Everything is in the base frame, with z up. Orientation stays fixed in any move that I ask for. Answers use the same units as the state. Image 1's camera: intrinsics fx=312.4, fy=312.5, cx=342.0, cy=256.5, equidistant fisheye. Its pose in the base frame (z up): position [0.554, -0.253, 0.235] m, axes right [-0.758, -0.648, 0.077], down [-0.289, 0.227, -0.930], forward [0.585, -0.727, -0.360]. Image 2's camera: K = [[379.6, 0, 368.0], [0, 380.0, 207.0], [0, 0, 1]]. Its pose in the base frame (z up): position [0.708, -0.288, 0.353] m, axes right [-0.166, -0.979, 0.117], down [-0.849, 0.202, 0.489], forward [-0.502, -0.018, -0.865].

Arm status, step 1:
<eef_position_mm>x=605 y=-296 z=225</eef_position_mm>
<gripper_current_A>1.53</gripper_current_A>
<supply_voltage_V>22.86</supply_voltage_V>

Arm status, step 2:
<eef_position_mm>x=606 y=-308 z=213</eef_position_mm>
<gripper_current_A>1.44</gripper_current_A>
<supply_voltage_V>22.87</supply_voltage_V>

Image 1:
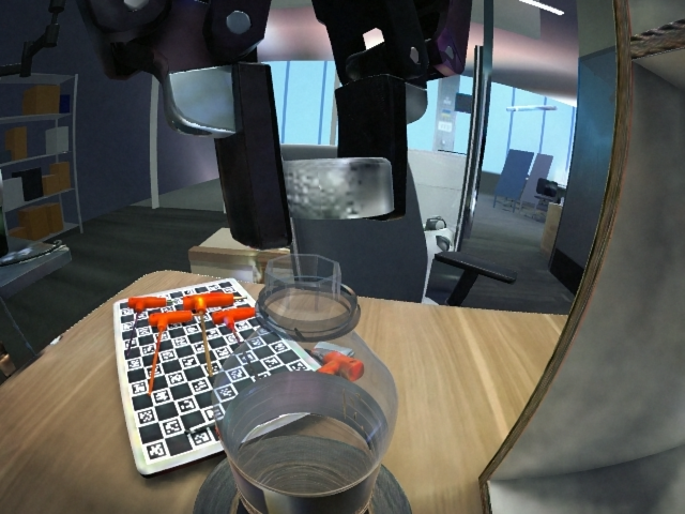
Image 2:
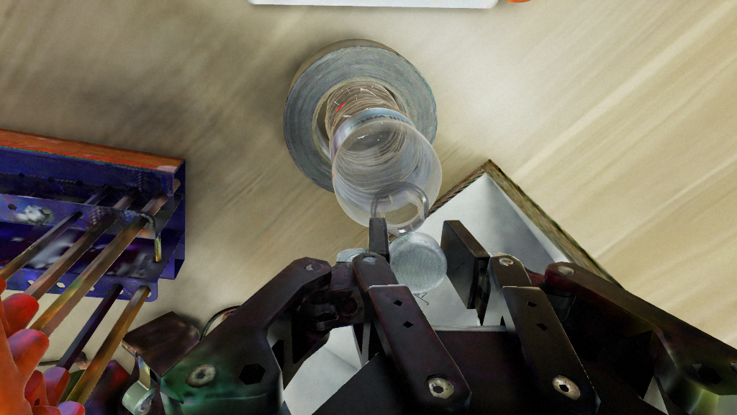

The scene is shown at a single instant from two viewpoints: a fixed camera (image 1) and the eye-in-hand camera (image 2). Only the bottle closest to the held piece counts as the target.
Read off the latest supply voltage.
22.87 V
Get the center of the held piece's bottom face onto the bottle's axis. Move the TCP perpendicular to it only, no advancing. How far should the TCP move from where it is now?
x=10 y=0 z=0
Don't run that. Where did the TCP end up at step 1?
x=605 y=-296 z=225
